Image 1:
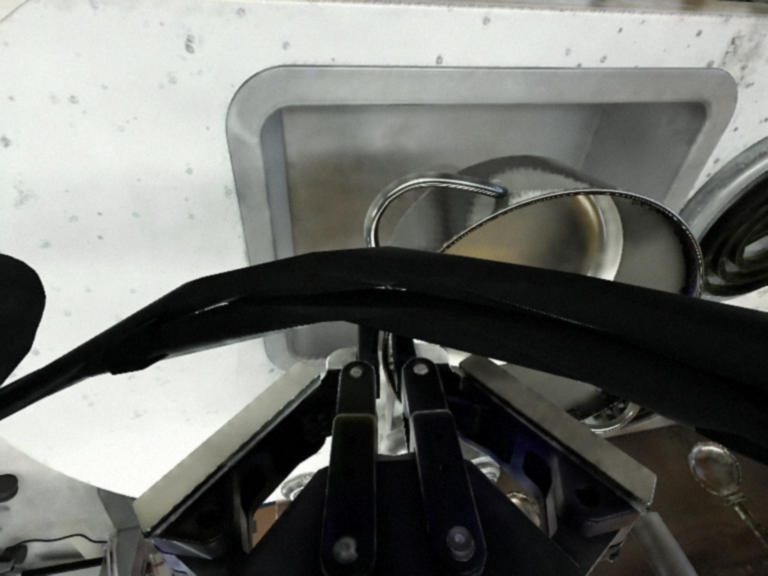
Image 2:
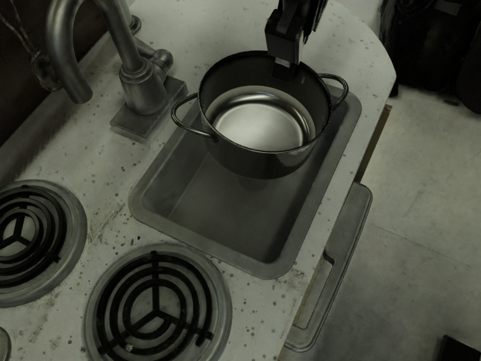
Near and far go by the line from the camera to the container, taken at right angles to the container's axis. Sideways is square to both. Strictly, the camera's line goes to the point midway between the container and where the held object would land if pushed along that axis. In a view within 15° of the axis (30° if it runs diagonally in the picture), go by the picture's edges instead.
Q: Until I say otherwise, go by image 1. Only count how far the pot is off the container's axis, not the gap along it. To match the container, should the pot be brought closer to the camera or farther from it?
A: Farther

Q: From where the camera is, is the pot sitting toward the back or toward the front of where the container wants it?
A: front

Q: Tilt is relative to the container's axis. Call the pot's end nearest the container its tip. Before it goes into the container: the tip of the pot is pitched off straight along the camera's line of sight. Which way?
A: Away from the lens
